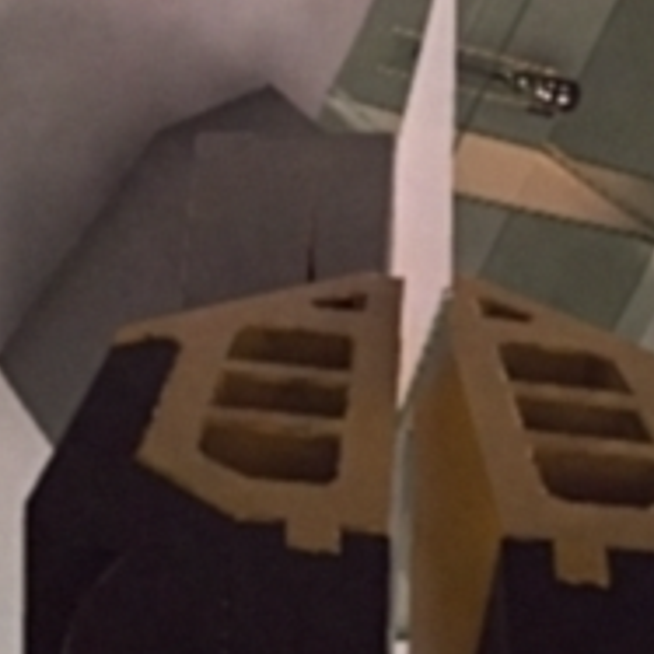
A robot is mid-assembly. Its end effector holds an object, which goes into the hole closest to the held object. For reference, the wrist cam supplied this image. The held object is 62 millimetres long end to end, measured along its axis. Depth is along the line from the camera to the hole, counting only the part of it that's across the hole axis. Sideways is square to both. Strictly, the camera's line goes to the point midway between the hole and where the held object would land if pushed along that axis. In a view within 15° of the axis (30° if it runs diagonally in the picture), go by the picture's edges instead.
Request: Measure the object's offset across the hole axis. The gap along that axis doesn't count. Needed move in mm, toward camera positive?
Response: -12.4 mm

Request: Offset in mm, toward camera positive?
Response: 12.4 mm

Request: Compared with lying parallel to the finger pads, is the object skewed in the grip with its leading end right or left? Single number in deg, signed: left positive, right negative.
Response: 1

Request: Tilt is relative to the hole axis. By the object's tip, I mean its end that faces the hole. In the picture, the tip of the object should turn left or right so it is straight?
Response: right

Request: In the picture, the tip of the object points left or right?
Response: left

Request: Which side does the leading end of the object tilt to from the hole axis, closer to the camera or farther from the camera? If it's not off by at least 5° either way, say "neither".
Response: Farther

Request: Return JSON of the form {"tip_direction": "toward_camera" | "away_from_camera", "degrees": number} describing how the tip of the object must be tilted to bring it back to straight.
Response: {"tip_direction": "toward_camera", "degrees": 7}

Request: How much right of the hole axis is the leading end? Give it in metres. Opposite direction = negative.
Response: 0.0116

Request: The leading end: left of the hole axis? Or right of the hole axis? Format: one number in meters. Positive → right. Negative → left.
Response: 0.0116
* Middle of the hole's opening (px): [313, 329]
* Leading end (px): [394, 297]
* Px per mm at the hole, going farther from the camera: 6.5
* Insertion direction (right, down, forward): [0.13, 0.50, 0.86]
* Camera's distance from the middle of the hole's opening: 25.3 cm
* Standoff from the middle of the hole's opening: 0.0304 m
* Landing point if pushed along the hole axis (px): [419, 376]
